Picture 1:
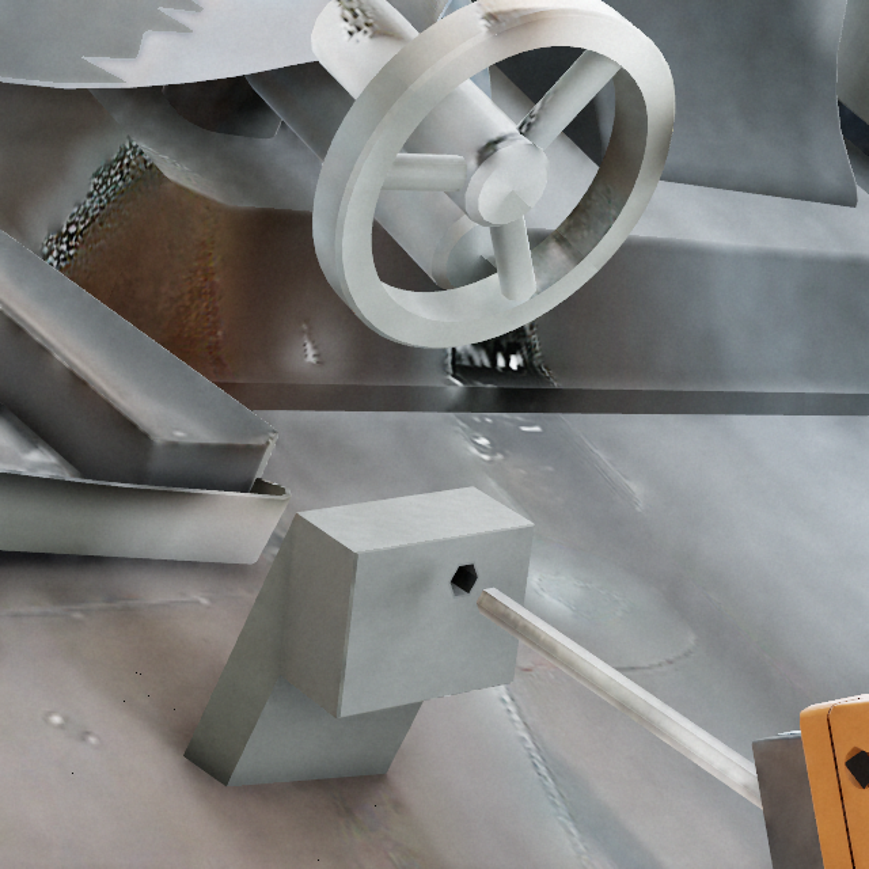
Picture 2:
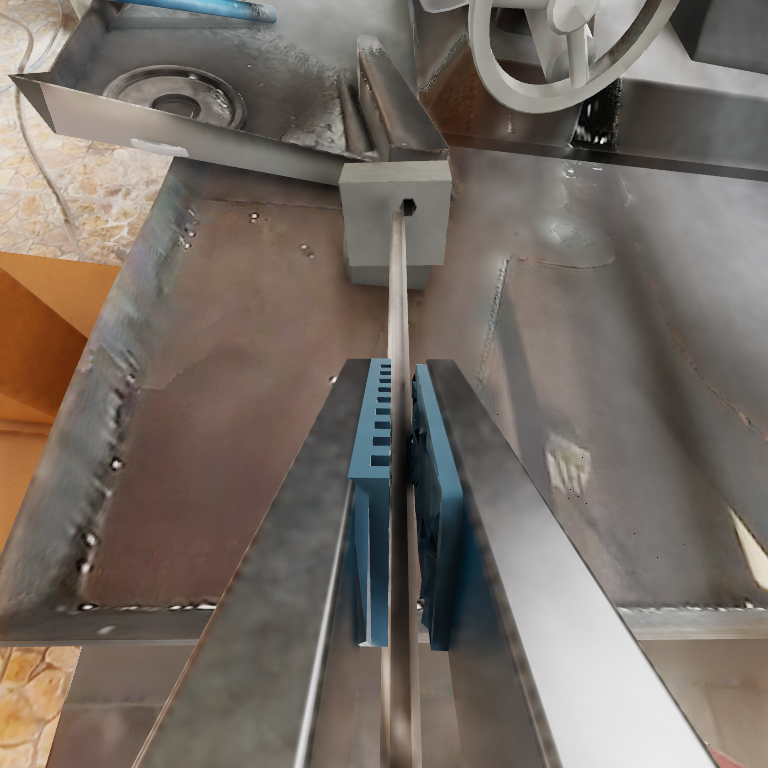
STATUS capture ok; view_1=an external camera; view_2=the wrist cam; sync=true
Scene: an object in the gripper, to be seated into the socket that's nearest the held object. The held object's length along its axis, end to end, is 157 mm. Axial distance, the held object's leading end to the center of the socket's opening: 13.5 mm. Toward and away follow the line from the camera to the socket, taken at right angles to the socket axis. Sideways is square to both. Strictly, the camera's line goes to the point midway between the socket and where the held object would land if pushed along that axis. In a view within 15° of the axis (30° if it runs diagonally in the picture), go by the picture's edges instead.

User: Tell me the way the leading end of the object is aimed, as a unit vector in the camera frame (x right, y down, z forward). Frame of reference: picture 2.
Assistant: [0.02, -0.78, 0.63]

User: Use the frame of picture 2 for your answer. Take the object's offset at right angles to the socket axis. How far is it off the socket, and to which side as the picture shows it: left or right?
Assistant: 4 mm to the left

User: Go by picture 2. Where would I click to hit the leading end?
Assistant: (397, 218)

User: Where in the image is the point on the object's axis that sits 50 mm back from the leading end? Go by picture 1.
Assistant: (643, 707)

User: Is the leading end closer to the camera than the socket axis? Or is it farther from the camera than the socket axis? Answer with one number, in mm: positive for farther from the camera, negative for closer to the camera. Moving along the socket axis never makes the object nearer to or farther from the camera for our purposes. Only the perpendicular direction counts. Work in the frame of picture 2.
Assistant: -2

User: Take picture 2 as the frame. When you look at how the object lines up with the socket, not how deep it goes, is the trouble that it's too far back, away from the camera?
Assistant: No

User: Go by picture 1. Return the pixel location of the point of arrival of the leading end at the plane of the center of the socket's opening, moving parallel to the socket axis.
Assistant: (448, 574)

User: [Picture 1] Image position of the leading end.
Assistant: (486, 600)

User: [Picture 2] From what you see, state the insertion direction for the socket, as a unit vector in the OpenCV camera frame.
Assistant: [0.04, -0.76, 0.65]

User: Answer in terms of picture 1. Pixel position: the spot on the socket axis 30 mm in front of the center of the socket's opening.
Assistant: (550, 637)

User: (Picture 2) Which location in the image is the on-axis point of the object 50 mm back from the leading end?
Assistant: (398, 297)

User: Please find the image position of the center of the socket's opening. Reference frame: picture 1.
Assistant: (463, 580)

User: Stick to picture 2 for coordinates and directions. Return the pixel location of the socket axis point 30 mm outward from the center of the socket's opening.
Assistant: (408, 243)

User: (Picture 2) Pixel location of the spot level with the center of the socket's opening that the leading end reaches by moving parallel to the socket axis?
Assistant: (398, 203)

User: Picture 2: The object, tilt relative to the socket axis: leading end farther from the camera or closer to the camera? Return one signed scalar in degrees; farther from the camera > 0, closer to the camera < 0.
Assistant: -2

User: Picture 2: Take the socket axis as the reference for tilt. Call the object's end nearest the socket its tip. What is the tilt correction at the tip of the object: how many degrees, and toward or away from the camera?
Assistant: 2° away from the camera

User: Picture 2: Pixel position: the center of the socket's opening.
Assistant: (408, 207)

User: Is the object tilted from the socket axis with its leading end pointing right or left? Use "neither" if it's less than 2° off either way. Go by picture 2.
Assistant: neither
